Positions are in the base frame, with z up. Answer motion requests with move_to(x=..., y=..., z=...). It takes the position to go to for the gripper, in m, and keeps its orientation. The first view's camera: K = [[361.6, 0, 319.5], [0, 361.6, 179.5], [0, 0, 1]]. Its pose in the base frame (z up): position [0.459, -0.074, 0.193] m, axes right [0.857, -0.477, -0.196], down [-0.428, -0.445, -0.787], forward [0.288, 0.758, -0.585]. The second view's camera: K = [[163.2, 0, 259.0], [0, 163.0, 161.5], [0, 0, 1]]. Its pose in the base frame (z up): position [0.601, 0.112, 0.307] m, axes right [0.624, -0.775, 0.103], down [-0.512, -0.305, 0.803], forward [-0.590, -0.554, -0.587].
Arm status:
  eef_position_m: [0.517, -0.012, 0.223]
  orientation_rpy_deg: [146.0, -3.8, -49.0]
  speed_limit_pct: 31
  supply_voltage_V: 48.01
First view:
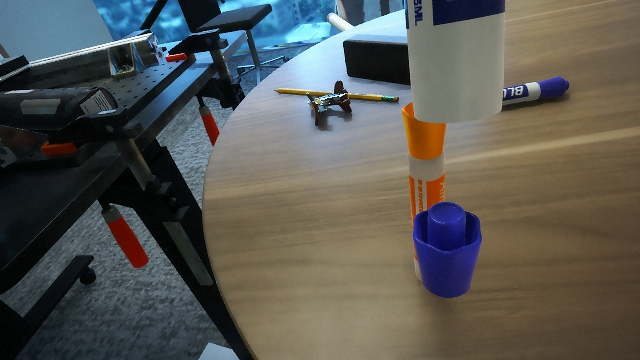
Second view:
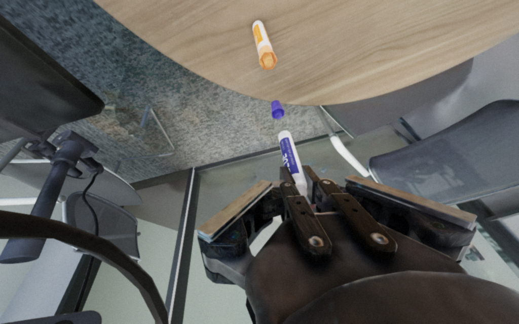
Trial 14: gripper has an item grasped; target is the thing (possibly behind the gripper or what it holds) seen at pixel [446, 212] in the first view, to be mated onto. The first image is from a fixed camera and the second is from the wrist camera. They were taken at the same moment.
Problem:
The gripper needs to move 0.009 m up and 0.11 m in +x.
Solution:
move_to(x=0.627, y=-0.012, z=0.232)
